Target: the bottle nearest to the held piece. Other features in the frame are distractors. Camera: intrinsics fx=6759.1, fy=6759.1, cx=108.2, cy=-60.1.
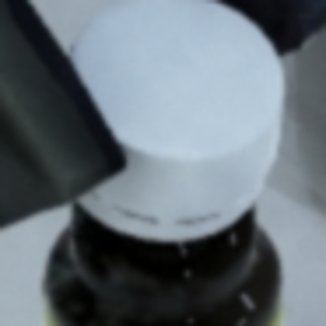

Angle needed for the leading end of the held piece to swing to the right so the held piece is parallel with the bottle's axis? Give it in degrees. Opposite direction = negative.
7
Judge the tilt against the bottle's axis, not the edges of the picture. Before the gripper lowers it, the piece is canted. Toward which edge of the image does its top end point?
Right
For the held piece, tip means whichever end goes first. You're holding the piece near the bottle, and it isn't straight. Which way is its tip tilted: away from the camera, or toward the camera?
away
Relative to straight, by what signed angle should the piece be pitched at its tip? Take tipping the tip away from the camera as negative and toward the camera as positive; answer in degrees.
+8°
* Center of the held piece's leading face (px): (160, 159)
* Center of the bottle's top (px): (163, 207)
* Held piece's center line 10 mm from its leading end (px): (172, 95)
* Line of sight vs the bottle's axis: 46 degrees
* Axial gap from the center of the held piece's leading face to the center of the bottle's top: 6.6 mm
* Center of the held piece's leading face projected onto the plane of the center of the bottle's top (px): (160, 207)
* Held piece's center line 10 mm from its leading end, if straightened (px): (160, 84)
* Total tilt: 11 degrees
